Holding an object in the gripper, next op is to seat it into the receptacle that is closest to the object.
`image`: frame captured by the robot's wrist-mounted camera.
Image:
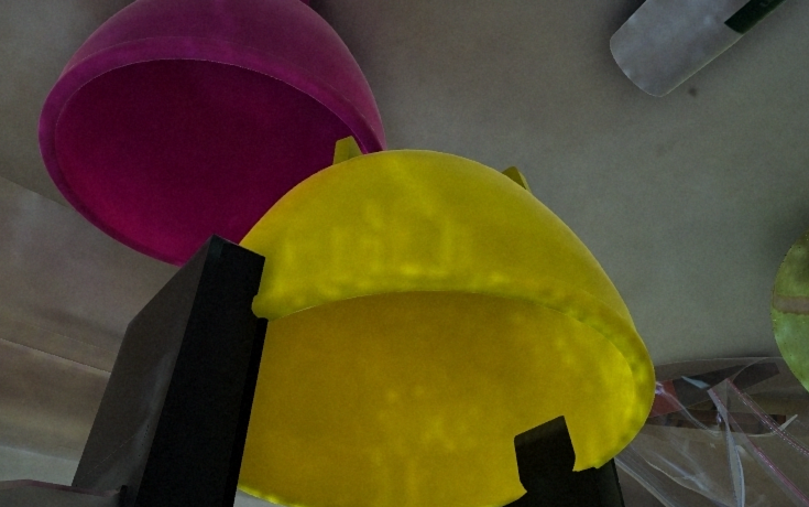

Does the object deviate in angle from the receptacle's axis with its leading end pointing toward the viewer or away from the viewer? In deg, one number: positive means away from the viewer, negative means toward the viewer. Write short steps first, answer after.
Leading end at (402, 240)
30 mm back along its center line: (411, 402)
If it were straight, that would be at (404, 418)
The difference has a component of 14.7 px toward the viewer
At about 3.01 px/mm, that's 14.7 / 3.01 = 4.9 mm
Its tail end leans asin(4.9 / 30) = 9° that way, so its leading end points away from the viewer
Answer: +9
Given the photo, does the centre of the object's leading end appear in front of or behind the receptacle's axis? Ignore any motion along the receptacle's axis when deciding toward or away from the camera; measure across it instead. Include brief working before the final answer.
Leading end at (402, 240), receptacle at (222, 188)
Gap along the axis ≈ 11.9 mm
Pushed straight in, it lands at (401, 185)
Its miss has a component of 23.2 px toward the viewer
Scale that way ≈ 3.75 px/mm
Offset = 23.2 / 3.75 = 6.2 mm
Answer: In front
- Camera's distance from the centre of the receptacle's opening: 11.2 cm
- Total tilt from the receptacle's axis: 9°
